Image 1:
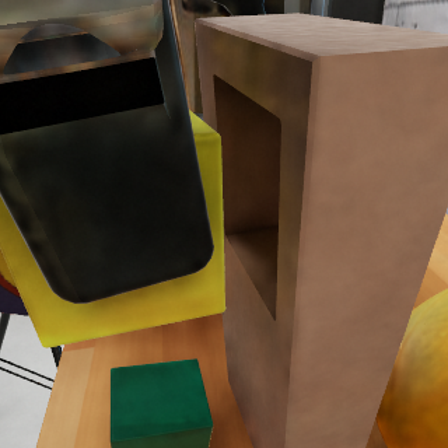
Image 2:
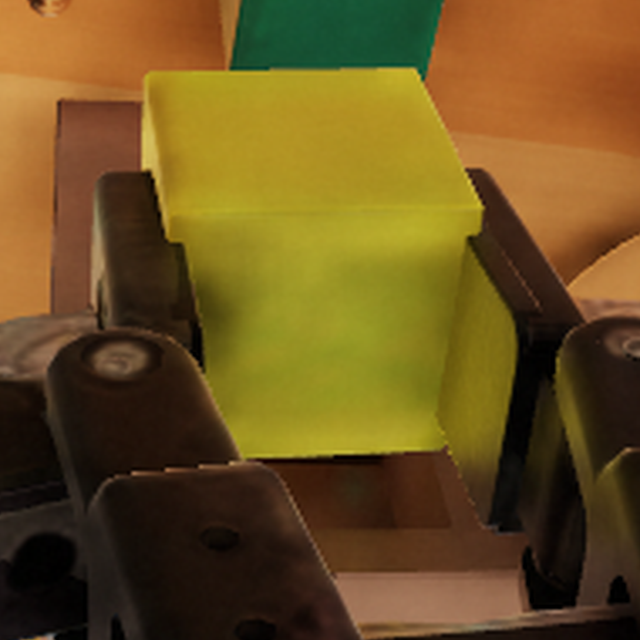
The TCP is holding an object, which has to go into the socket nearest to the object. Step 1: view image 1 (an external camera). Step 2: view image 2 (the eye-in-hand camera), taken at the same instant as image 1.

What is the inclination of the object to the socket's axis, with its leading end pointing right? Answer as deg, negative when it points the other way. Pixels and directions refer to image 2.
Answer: 1

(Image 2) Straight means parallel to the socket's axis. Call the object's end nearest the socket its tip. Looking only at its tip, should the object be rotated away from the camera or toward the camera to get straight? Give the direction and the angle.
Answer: Toward the camera, 4°

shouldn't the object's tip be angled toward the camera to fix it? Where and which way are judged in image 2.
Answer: yes

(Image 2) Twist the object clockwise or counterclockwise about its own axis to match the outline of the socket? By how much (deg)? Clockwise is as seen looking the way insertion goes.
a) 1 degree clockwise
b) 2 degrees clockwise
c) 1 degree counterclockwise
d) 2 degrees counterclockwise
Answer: b
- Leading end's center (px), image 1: [200, 202]
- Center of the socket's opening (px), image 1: [243, 196]
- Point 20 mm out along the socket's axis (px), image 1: [133, 214]
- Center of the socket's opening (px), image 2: [273, 433]
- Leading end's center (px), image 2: [283, 373]
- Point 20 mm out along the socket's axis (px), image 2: [292, 278]
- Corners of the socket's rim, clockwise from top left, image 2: [115, 346], [400, 352], [453, 528], [120, 526]
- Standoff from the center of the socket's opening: 8.1 mm
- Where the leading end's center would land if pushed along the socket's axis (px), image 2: [275, 433]
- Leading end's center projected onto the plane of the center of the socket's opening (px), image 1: [243, 195]
